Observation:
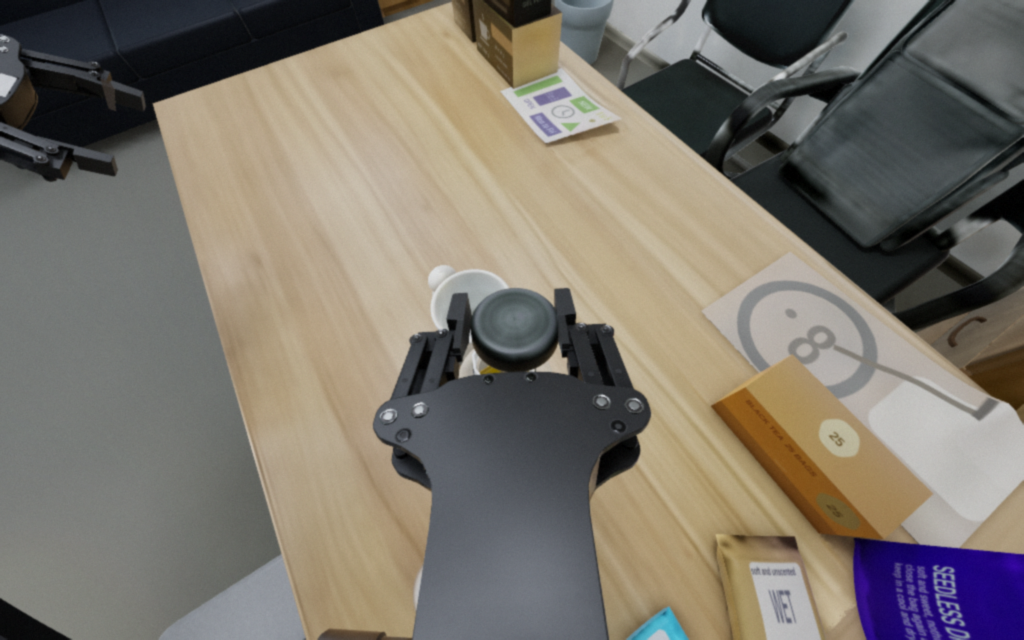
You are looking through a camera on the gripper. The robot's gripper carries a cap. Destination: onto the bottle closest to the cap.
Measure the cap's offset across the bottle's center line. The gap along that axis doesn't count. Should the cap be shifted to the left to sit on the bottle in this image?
Yes
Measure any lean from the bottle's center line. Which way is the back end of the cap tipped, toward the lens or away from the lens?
Away from the lens
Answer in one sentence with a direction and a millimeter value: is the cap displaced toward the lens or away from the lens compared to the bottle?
It is displaced 10.1 mm toward the lens.
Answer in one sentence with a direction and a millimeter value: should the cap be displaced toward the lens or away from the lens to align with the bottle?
It should be displaced 10.1 mm away from the lens.
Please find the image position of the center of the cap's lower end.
[515, 334]
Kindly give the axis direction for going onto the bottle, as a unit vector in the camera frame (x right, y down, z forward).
[0.02, 0.44, 0.90]
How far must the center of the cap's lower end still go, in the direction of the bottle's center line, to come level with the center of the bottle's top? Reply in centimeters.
5.58 cm
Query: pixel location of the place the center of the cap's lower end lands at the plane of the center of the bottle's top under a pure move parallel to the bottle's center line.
[516, 372]
